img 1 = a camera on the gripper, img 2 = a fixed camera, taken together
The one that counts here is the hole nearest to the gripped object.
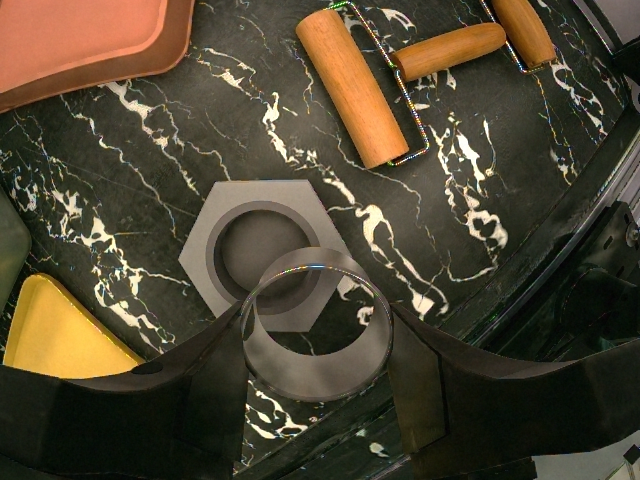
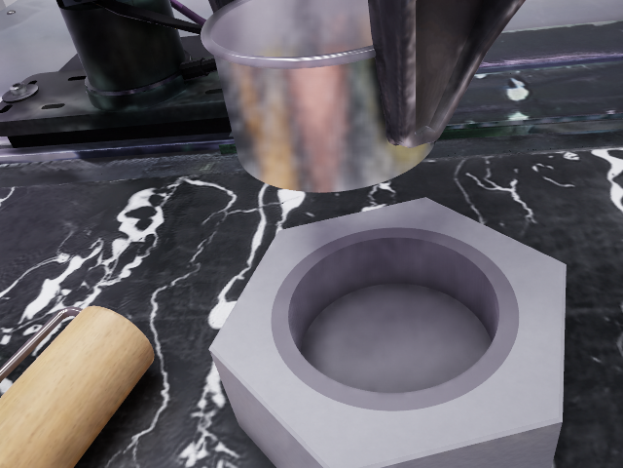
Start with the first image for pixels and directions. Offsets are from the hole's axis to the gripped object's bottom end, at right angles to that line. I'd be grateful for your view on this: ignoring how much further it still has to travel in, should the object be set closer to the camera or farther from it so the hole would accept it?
closer

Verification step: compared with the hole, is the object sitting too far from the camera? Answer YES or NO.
YES

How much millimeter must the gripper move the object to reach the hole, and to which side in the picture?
32 mm to the left

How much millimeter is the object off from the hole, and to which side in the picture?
32 mm to the right

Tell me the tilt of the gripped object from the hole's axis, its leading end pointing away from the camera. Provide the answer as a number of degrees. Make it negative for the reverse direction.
-1
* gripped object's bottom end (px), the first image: [315, 305]
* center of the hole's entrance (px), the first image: [262, 260]
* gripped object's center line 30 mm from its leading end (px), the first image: [315, 335]
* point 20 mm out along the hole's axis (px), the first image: [257, 269]
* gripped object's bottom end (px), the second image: [335, 134]
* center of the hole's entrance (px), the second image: [390, 304]
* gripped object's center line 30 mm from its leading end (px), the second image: [324, 30]
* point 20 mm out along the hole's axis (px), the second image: [386, 252]
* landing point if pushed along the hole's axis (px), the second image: [349, 239]
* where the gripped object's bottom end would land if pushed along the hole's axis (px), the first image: [313, 280]
